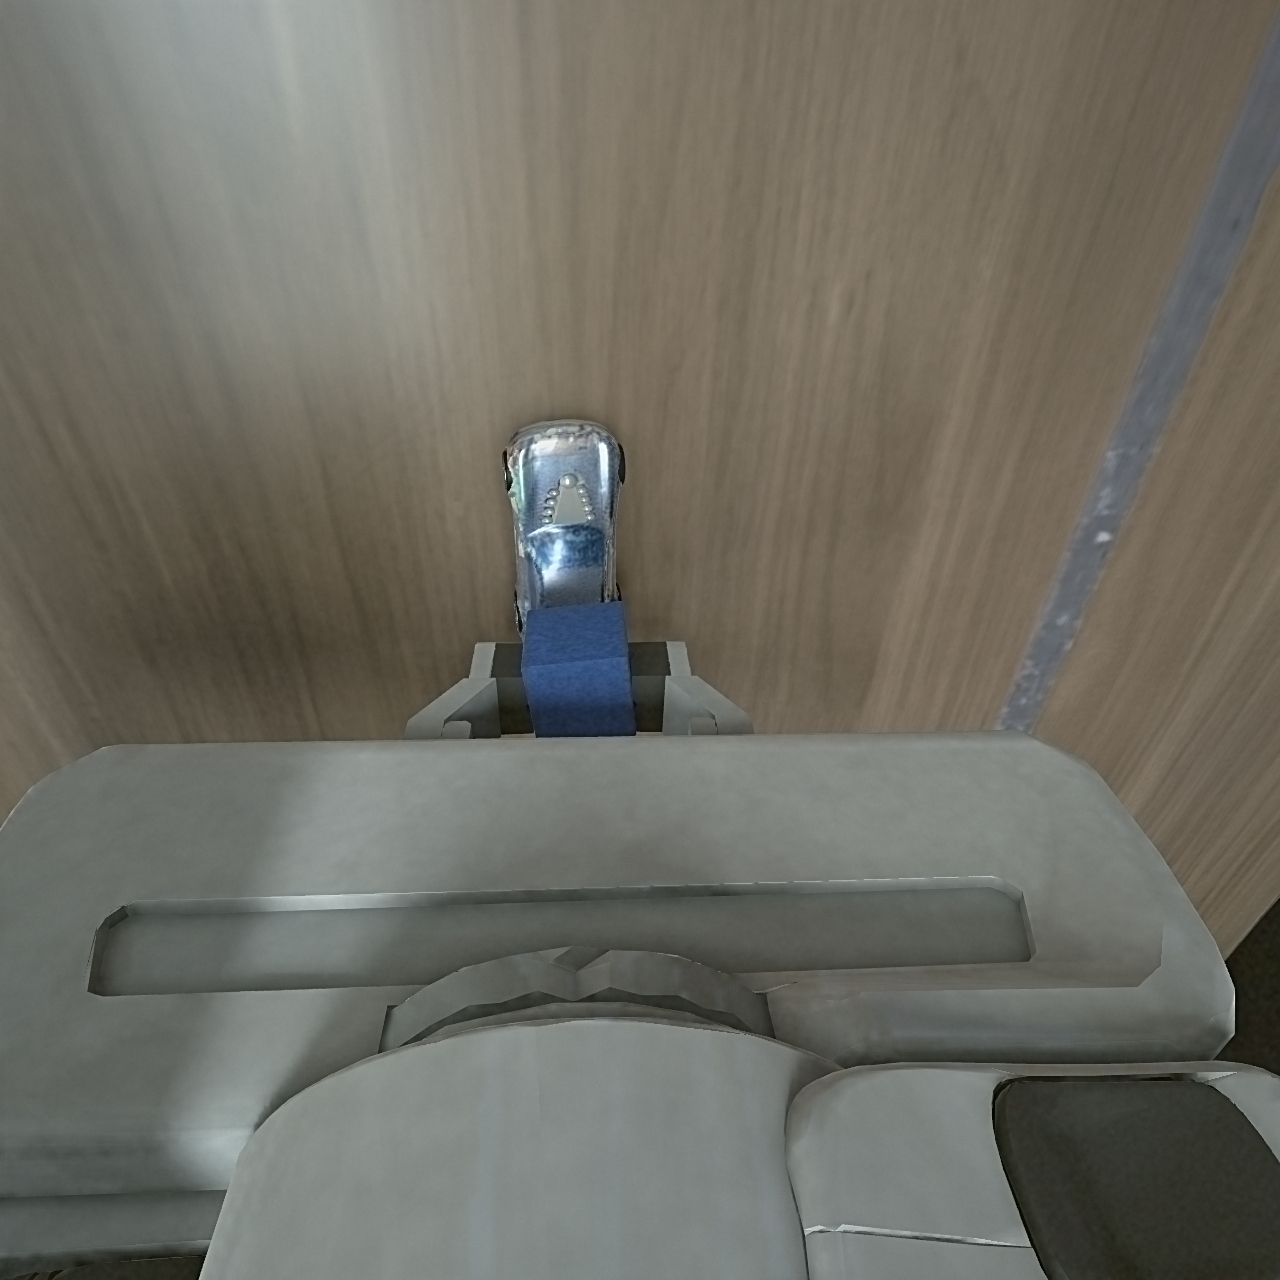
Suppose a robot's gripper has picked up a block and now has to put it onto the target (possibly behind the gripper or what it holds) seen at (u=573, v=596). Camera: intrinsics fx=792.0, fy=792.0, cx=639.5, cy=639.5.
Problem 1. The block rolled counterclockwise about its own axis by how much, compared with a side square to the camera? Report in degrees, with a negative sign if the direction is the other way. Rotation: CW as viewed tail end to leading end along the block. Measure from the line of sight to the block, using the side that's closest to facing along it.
+7.4
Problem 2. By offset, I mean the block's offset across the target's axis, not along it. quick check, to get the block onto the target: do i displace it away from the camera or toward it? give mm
away from the camera, 2.4 mm
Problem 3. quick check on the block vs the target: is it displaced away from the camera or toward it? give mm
toward the camera, 2.4 mm
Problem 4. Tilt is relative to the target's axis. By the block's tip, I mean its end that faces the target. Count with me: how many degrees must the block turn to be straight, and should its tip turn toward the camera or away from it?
3.1 degrees, toward the camera.
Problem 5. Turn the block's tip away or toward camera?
toward
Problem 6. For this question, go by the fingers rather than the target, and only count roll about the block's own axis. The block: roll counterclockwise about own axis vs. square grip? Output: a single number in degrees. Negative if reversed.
+6.5
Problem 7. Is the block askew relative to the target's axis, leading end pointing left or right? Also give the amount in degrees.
8.9° right
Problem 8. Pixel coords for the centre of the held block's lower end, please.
(581, 643)
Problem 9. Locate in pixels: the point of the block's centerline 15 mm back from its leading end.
(580, 678)
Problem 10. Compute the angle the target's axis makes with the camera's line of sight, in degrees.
34.6
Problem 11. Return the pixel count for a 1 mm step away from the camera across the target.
2.8
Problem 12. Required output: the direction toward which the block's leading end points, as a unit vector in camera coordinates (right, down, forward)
[-0.06, -0.58, 0.81]
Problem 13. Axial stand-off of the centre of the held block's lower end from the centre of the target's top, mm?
25.9 mm
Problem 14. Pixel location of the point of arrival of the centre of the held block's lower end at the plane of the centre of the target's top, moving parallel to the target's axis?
(566, 590)
